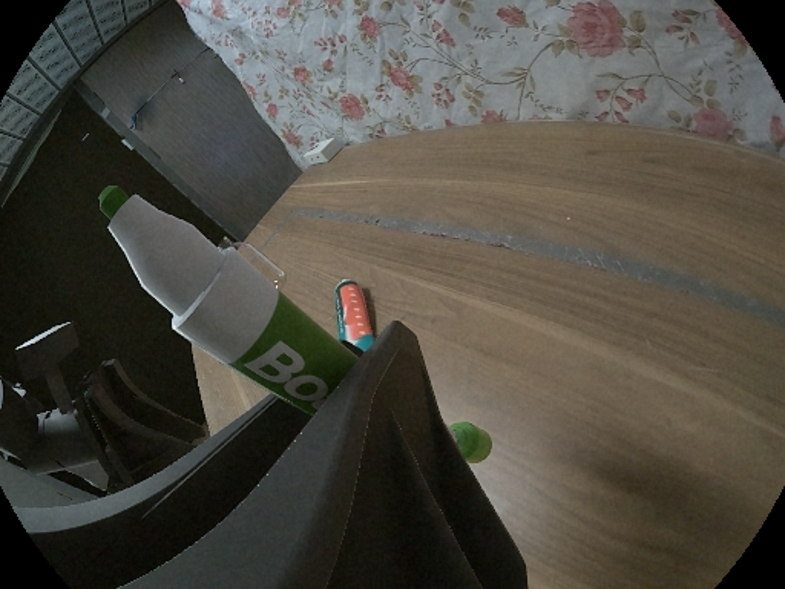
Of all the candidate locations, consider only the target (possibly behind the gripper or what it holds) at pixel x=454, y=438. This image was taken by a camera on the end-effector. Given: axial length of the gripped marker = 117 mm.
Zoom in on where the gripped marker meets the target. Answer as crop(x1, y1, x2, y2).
crop(370, 360, 530, 520)
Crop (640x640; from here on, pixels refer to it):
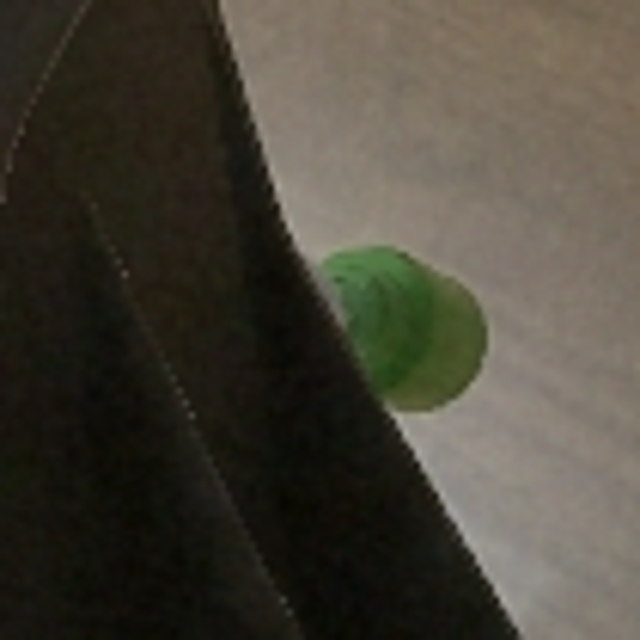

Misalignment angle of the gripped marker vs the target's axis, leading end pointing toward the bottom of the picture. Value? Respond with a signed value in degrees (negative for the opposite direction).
5

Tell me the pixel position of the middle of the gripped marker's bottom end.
(260, 337)

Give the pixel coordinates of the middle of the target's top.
(336, 312)

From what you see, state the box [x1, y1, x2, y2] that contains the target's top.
[288, 261, 387, 364]

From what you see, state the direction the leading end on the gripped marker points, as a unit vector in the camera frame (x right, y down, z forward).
[0.52, 0.61, 0.60]

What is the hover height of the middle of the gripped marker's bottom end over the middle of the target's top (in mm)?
11 mm

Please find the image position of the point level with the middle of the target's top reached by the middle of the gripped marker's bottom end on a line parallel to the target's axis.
(305, 350)
